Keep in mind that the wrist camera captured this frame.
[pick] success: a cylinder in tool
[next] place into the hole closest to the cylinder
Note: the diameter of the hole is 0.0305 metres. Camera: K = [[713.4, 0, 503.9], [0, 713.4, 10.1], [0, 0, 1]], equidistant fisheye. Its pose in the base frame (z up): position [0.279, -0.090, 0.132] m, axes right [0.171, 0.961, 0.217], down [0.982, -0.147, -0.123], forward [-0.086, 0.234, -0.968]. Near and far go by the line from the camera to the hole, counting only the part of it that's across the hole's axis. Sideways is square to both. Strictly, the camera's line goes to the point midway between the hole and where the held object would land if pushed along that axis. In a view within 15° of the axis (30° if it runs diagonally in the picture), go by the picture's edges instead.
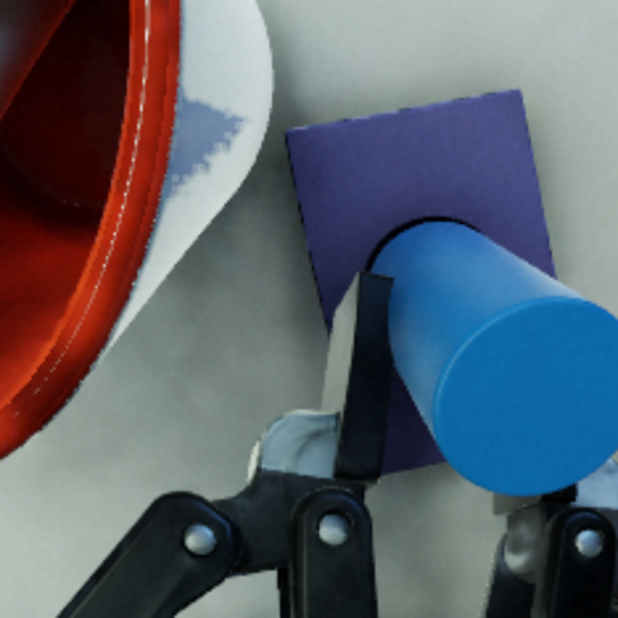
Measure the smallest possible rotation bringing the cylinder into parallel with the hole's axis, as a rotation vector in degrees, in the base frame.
[6, -1, 0]
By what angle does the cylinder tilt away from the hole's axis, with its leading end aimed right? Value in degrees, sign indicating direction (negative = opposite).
-5
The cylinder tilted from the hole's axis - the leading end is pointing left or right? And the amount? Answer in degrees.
5 degrees left
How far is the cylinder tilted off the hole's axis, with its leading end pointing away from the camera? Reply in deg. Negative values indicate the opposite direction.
-3
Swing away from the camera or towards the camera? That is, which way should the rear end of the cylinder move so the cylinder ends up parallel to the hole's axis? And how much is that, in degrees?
3 degrees towards
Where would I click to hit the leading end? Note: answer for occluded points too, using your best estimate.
(437, 290)
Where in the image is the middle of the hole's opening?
(435, 286)
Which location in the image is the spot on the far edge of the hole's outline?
(465, 345)
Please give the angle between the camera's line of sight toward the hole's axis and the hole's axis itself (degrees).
16
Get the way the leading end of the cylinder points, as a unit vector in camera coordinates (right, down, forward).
[-0.31, 0.11, 0.94]
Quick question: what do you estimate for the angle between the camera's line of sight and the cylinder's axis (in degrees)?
20
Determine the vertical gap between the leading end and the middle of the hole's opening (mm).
4.7
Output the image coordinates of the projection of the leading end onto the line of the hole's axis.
(438, 291)
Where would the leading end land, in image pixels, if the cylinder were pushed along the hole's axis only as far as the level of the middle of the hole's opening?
(435, 284)
